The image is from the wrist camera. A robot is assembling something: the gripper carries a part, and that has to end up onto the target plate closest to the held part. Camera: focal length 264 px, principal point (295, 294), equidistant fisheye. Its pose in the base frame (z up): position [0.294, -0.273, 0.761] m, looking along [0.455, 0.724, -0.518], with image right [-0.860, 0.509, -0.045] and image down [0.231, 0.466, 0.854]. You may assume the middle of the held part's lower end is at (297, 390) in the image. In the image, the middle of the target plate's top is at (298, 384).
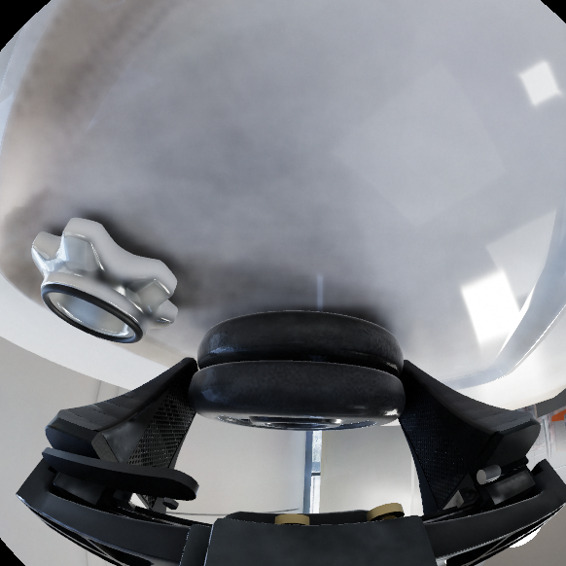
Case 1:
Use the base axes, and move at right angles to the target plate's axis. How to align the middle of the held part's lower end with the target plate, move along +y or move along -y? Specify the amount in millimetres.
0 mm

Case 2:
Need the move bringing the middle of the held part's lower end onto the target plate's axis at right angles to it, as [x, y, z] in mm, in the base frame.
[-0.2, 0.5, 0.0]

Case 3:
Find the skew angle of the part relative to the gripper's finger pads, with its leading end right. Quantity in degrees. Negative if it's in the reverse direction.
2

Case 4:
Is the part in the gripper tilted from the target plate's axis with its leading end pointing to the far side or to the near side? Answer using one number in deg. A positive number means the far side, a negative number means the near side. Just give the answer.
1

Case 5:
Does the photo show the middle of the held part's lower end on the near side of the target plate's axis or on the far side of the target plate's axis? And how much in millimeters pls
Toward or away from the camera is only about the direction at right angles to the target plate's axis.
Unclear from this view: probably between 4 mm to the near side and 7 mm to the far side. I'd look again from closer, or from another side.

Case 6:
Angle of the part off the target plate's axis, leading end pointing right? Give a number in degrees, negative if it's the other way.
0

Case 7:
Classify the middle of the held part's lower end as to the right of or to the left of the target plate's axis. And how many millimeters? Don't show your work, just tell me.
0 mm

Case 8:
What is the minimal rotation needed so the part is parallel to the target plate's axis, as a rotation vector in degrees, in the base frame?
[-1, 1, 0]
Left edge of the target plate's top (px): (204, 377)
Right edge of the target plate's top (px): (392, 384)
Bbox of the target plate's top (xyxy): [199, 354, 397, 399]
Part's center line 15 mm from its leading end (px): (295, 423)
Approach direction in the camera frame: [0.05, -0.85, 0.52]
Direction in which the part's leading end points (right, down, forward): [0.04, -0.84, 0.54]
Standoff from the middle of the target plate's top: 3 mm
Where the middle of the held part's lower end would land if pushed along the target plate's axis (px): (297, 384)
